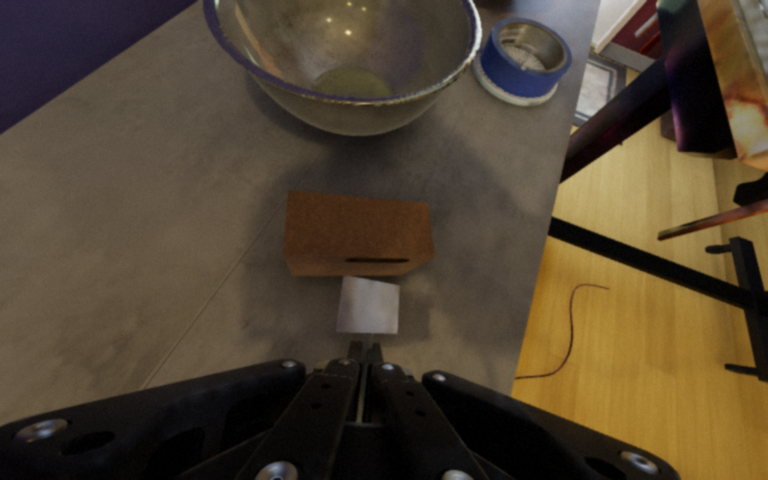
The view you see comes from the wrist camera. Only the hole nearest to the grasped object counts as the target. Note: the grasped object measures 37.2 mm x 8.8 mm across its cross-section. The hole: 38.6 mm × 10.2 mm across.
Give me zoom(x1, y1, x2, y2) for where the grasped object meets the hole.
zoom(270, 200, 490, 420)
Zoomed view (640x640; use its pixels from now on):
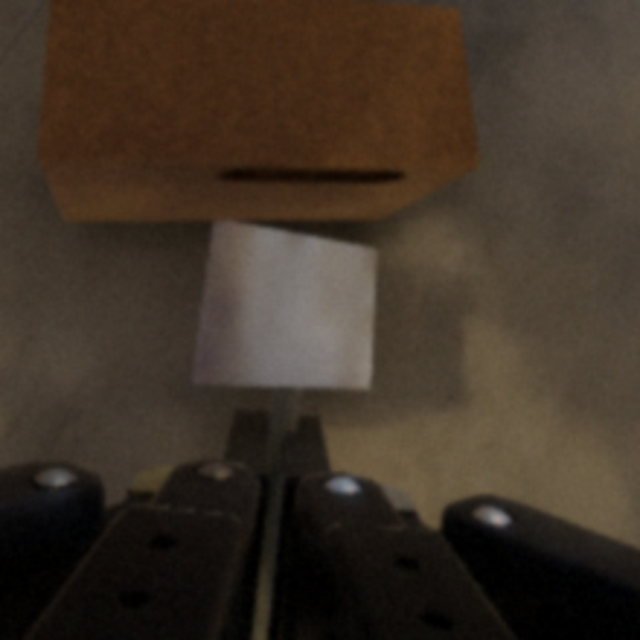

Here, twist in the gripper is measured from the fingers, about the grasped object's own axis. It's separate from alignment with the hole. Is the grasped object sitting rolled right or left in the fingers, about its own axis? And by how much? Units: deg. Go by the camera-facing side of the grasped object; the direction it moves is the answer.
right, 34°

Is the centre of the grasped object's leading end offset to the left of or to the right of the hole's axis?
left

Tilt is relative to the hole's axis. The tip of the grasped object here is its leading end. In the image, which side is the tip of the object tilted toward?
Right

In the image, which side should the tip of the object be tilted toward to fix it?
Left

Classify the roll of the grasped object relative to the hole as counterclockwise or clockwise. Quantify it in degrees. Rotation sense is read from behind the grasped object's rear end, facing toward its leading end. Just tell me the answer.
clockwise, 24°

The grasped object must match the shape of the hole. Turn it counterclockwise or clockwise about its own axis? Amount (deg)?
counterclockwise, 24°

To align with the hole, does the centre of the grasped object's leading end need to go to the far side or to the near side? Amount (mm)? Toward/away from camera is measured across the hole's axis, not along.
Hard to tell from this view: probably between 4.0 mm to the near side and 7.0 mm to the far side. I'd look again from closer, or from another side.
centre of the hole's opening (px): [314, 176]
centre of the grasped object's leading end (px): [300, 237]
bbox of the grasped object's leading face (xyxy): [215, 221, 376, 250]
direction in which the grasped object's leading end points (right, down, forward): [0.07, -0.95, 0.31]

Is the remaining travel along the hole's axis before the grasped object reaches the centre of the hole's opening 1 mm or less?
no
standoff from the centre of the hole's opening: 12.0 mm
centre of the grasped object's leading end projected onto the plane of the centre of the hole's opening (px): [298, 176]
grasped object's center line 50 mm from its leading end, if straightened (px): [313, 536]
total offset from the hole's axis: 3.2 mm
